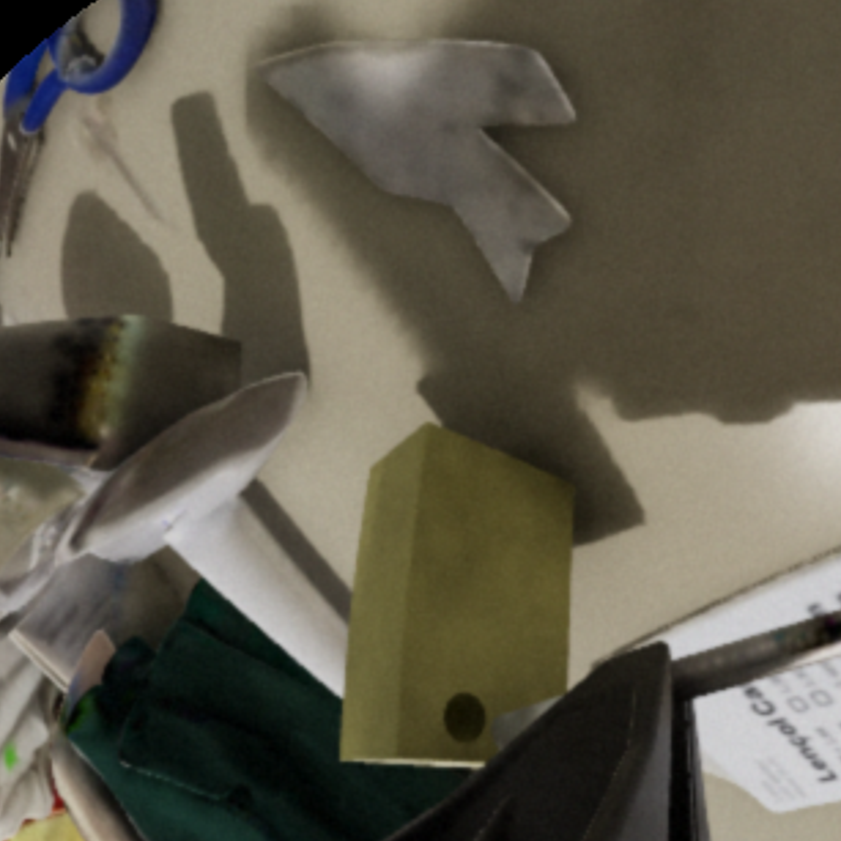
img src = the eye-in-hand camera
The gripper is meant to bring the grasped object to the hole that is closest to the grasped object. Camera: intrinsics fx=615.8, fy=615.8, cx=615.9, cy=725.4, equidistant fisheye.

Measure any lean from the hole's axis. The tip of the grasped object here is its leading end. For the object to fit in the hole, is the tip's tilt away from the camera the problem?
No
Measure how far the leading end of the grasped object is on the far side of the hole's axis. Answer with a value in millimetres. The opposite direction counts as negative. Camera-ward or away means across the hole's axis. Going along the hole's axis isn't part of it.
1.6
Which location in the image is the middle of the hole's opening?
[465, 717]
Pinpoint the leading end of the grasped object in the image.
[502, 734]
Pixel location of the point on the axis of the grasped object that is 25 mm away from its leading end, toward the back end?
[617, 699]
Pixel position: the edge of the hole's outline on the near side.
[443, 719]
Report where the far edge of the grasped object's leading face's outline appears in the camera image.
[513, 733]
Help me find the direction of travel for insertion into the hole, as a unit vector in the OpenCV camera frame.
[-0.74, 0.06, 0.66]
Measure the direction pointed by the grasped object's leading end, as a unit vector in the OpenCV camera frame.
[-0.88, 0.25, 0.40]
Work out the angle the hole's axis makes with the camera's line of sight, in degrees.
34
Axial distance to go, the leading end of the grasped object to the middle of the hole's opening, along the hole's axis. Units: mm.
9.8 mm
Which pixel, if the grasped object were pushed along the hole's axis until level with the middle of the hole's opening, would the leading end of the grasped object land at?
[473, 736]
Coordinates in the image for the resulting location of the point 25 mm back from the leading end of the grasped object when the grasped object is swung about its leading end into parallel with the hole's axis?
[596, 726]
